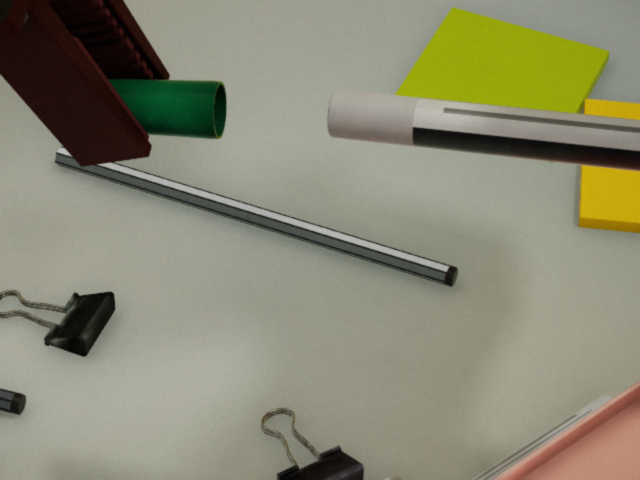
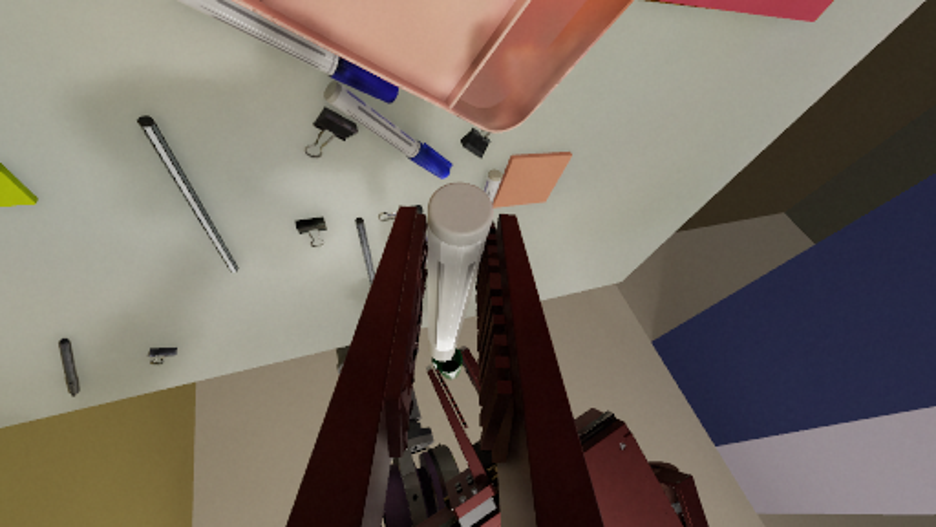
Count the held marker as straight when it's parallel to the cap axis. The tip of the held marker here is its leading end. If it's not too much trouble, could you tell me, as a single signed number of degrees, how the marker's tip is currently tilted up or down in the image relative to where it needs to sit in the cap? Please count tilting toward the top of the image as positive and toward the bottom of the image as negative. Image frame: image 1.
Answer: +3°

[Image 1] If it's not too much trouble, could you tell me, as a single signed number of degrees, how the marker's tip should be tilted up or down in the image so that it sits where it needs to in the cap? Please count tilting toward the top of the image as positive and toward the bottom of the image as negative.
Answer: -3°

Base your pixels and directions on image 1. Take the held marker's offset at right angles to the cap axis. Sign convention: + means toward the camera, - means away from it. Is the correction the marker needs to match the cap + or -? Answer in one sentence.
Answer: The correction is +.

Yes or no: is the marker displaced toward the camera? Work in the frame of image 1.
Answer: No

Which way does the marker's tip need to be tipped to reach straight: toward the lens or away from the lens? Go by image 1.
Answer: Toward the lens, by 4°.
